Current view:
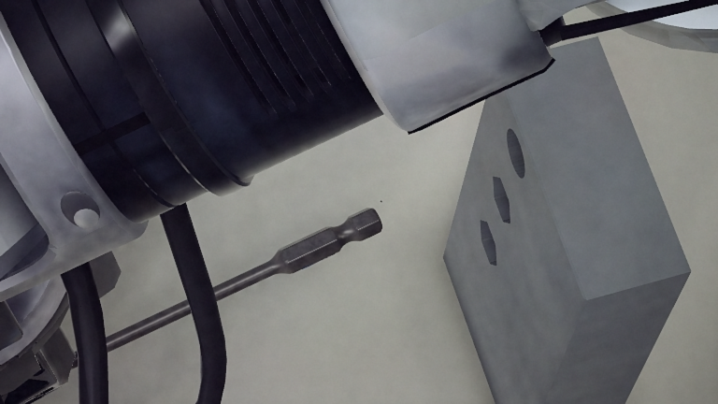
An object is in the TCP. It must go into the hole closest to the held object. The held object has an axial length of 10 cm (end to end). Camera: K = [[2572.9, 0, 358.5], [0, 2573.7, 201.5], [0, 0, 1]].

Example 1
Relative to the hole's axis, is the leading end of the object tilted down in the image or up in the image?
up
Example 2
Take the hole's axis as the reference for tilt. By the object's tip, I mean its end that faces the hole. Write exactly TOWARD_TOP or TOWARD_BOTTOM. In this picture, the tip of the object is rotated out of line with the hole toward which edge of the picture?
TOWARD_TOP
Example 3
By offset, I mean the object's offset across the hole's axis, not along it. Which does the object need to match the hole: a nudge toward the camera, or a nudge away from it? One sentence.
It needs a nudge toward the camera.
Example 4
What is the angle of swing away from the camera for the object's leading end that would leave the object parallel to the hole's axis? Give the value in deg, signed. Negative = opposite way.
-1
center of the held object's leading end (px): (377, 218)
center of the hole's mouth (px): (501, 199)
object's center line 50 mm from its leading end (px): (192, 305)
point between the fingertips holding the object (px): (22, 386)
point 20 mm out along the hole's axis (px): (423, 220)
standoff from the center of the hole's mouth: 30.2 mm
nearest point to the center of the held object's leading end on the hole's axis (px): (384, 231)
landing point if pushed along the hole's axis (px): (494, 187)
